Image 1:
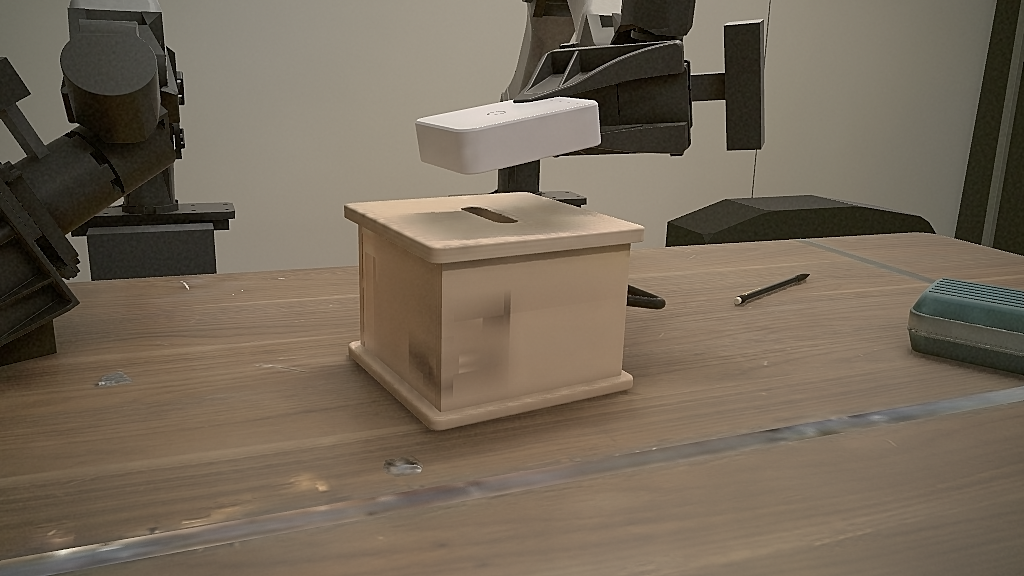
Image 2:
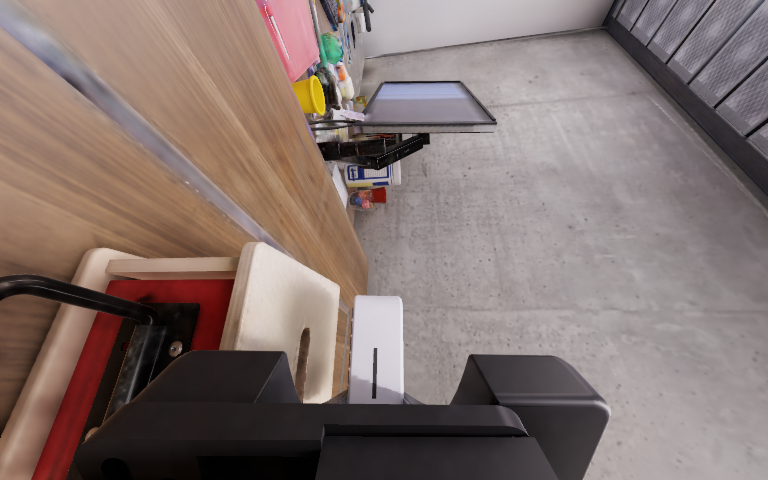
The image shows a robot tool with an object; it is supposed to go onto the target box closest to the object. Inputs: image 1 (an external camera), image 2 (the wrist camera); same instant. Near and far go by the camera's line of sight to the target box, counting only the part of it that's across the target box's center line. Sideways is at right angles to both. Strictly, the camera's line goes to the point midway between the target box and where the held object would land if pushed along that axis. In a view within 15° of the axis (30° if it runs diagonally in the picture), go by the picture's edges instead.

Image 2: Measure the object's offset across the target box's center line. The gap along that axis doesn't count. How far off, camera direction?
11 mm too close to the camera.
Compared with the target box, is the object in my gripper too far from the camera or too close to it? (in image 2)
It's too close to the camera.
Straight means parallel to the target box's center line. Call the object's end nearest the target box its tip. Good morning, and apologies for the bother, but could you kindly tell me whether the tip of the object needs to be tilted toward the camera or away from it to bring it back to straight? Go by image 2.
Away
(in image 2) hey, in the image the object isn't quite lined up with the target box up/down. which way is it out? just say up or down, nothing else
up
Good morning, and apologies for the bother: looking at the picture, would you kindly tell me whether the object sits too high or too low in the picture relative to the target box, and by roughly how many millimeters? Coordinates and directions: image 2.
Too high, by 8 mm
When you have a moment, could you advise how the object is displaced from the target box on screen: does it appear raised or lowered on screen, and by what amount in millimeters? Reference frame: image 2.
Raised, 8 mm
